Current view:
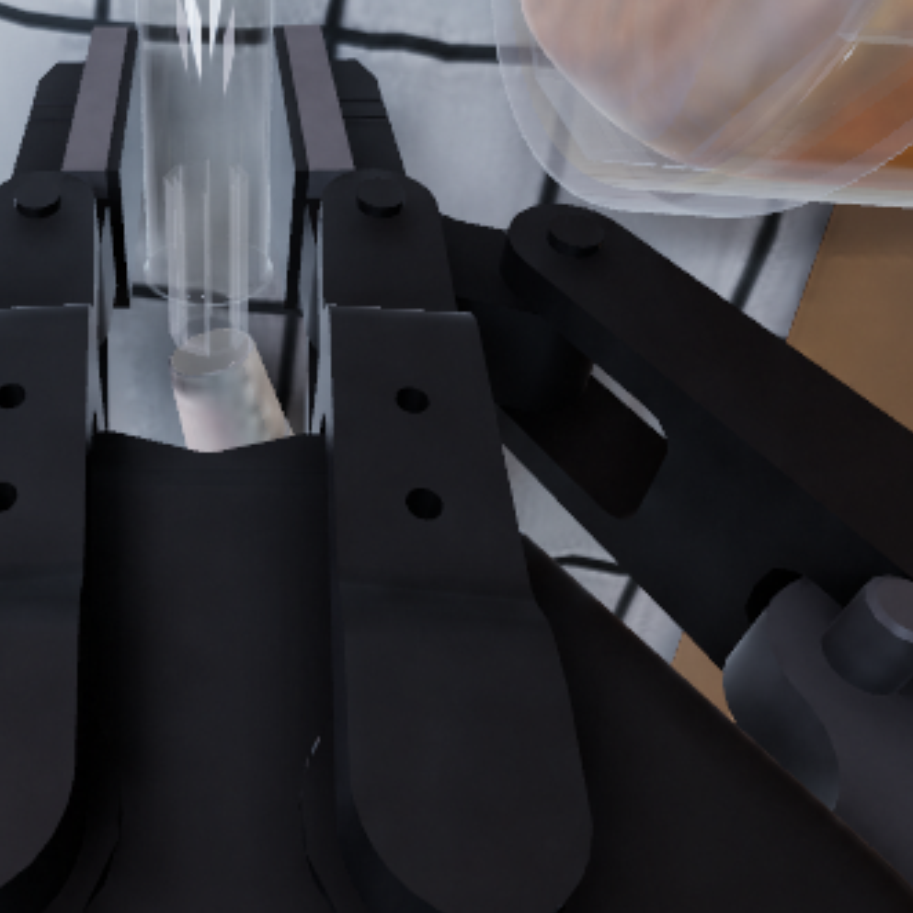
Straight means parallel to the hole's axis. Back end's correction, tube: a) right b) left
b

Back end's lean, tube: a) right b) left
a

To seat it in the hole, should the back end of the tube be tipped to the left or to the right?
left

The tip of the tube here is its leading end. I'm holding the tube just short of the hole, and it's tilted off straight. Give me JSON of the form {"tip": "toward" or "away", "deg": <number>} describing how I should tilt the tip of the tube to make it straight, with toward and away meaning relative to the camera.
{"tip": "toward", "deg": 8}

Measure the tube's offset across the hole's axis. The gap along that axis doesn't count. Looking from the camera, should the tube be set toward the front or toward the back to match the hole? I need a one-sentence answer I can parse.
It should be set toward the front.
